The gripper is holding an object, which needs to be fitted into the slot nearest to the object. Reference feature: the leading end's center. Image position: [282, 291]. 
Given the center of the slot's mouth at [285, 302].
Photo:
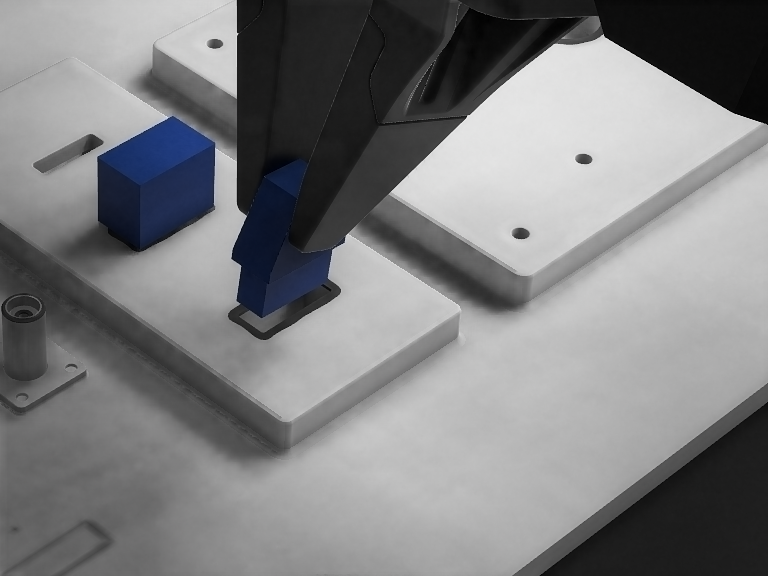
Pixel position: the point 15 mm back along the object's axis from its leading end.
[291, 228]
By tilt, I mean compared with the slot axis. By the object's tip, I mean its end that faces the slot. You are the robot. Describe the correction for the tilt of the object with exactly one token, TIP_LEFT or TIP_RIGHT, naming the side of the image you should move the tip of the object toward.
TIP_RIGHT
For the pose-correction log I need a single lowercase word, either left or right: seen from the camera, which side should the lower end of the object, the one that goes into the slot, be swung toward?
right
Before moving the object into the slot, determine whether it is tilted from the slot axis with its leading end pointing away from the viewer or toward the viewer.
toward
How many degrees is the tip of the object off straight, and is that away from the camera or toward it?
2°, toward the camera
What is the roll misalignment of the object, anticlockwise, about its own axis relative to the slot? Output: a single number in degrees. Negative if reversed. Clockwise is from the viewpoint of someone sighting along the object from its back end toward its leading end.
2
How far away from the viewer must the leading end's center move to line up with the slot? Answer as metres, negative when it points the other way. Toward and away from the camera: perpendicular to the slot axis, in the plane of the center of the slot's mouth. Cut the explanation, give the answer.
0.0097
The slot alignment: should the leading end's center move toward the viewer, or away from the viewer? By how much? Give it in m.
0.0097 m away
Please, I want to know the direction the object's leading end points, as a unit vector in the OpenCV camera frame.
[-0.15, 0.78, 0.60]
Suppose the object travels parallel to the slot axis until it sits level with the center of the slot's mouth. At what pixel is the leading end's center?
[280, 334]
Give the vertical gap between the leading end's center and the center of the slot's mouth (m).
0.0110
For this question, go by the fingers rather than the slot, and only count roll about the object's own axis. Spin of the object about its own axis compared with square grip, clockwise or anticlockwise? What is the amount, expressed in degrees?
1 deg anticlockwise
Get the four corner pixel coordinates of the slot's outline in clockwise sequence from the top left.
[236, 315], [306, 272], [333, 290], [263, 333]
